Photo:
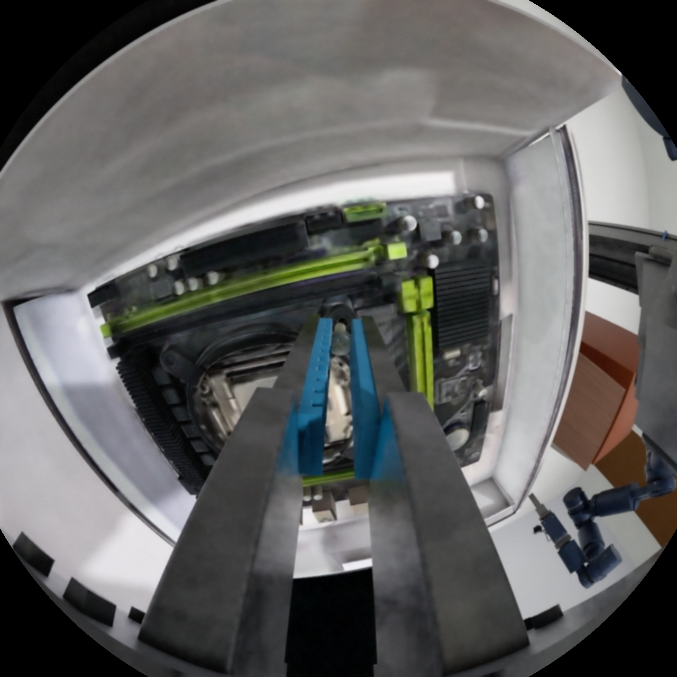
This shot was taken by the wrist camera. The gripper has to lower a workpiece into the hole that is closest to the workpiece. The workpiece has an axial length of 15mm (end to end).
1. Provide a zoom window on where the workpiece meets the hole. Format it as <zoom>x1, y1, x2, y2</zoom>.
<zoom>290, 280, 390, 380</zoom>
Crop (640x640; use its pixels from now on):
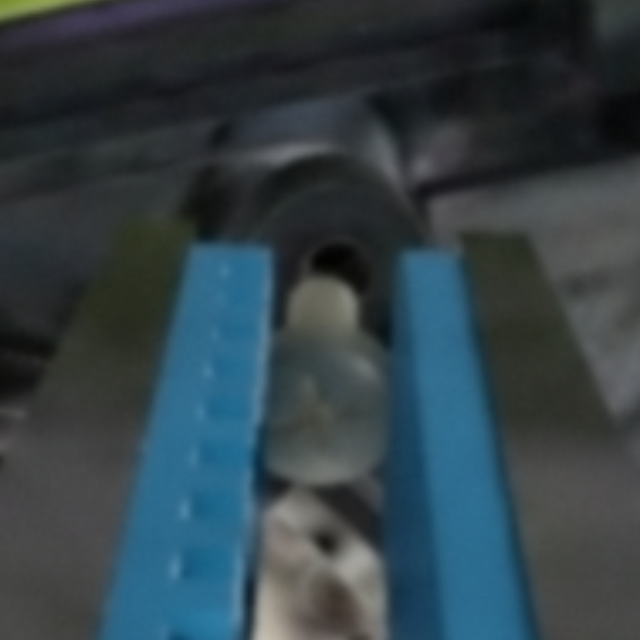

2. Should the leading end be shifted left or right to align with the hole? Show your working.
Leading end at [322, 306], hole at [338, 273]
Gap along the axis ≈ 5.8 mm
Pushed straight in, it lands at [312, 274]
Its miss has a component of 25.2 px left
Scale that way ≈ 16.27 px/mm
Offset = 25.2 / 16.27 = 1.5 mm
Answer: right

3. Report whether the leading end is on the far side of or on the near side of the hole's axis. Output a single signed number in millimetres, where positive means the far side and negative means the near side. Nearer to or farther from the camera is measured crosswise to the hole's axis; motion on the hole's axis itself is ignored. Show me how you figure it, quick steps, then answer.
Leading end at [322, 306], hole at [338, 273]
Gap along the axis ≈ 5.8 mm
Pushed straight in, it lands at [312, 274]
Its miss has a component of 8.2 px to the near side
Scale that way ≈ 15.3 px/mm
Offset = 8.2 / 15.3 = 0.5 mm
Answer: -0.5

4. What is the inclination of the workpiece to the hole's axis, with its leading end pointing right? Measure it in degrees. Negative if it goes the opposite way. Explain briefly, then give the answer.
Leading end at [322, 306]
10 mm back along its center line: [320, 376]
If it were straight, that would be at [343, 370]
The difference has a component of 23.7 px left
At about 18.91 px/mm, that's 23.7 / 18.91 = 1.3 mm
Its rear end leans asin(1.3 / 10) = 7° that way, so its leading end points right
Answer: 7
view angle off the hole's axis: 20°
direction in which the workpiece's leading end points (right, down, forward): [0.02, -0.41, 0.91]
